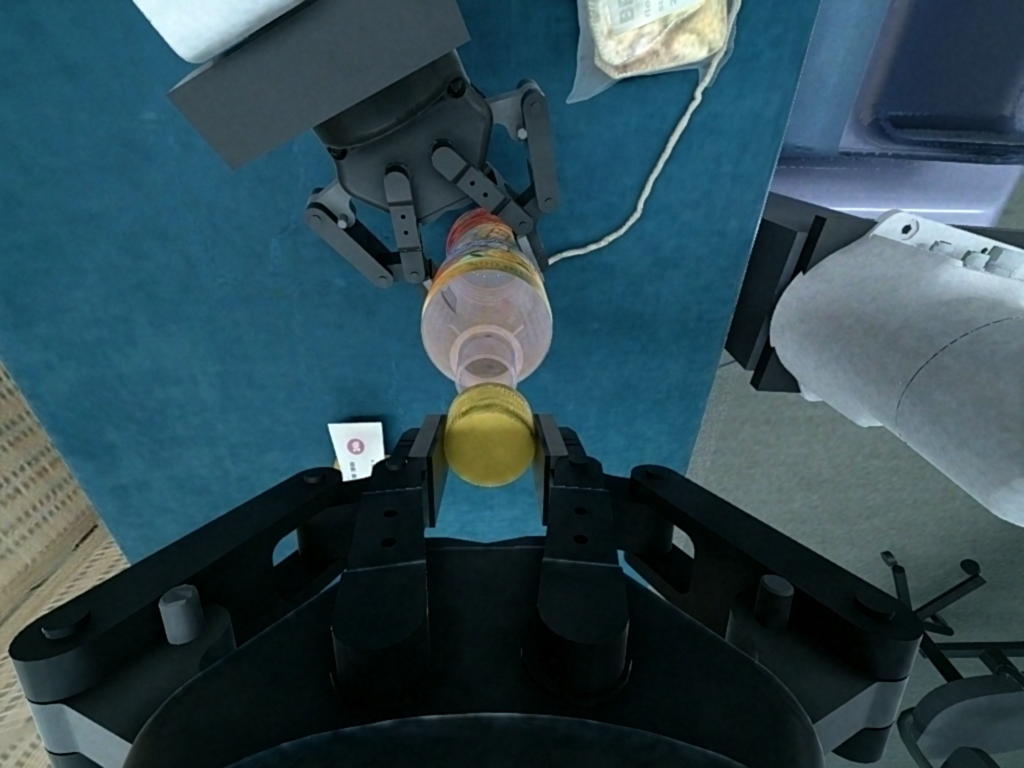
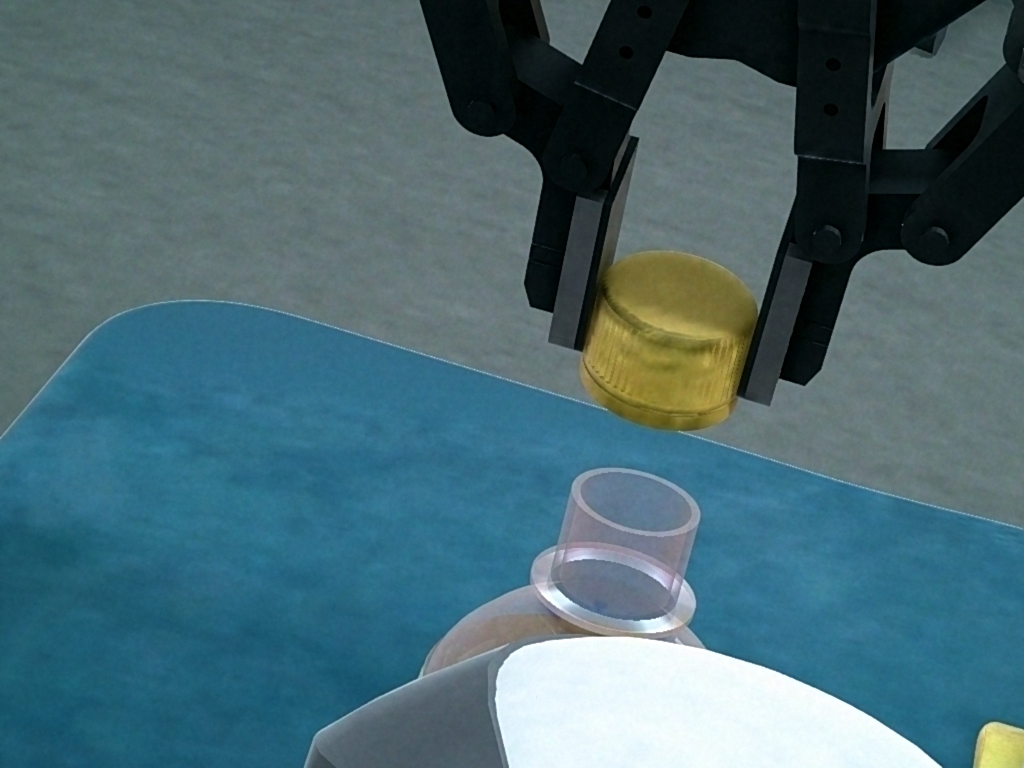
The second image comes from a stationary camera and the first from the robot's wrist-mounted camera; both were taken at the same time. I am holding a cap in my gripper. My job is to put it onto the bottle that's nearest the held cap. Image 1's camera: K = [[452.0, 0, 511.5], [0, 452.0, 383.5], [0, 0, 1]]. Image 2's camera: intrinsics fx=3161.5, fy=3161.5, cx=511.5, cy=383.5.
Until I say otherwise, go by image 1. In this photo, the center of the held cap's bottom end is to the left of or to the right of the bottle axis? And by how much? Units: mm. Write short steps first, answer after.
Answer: Leading end at (490, 421), bottle at (486, 381)
Gap along the axis ≈ 24.8 mm
Pushed straight on, it lands at (490, 385)
Its miss has a component of 4.9 px to the right
Scale that way ≈ 2.45 px/mm
Offset = 4.9 / 2.45 = 2.0 mm
Answer: right, 2.0 mm
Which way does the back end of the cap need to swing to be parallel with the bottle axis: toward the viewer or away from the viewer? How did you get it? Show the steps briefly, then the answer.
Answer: Leading end at (490, 421)
20 mm back along its center line: (489, 449)
If it were straight, that would be at (489, 457)
The difference has a component of 7.8 px toward the viewer
At about 2.41 px/mm, that's 7.8 / 2.41 = 3.2 mm
Its back end leans asin(3.2 / 20) = 9° that way, so its leading end points away from the viewer
Answer: away
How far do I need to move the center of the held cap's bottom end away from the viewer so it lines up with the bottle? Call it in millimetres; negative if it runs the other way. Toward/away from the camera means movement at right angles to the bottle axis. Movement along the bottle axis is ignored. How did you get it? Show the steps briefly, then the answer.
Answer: Image 1: leading end at (490, 421), bottle at (486, 381)
Image 2: leading end at (659, 381), bottle at (636, 501)
Let g be the gap along the axis, d the offset away from image 1's camera, and s the offset to the right in image 1
s ≈ 2.0 mm
In image 1 it looks 14.3 mm out along the axis: 0.51 g + 0.86 d - 0.01 s = 14.3
In image 2 it looks 22.9 mm out along the axis: 0.88 g + 0.47 d + 0.04 s = 22.9
Solving: g = 24.9 mm, d = 1.9 mm
Answer: -1.9
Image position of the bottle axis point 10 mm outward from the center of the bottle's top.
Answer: (485, 395)
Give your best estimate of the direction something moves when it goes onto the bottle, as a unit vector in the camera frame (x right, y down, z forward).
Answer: [-0.03, -0.51, 0.86]
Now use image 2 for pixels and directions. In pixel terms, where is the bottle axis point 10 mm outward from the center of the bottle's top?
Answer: (648, 456)
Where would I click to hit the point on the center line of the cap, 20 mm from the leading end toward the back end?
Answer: (680, 294)
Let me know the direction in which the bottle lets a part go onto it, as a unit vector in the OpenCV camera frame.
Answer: [-0.22, 0.87, 0.45]
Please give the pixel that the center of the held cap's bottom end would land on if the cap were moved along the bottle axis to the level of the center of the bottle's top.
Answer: (628, 493)
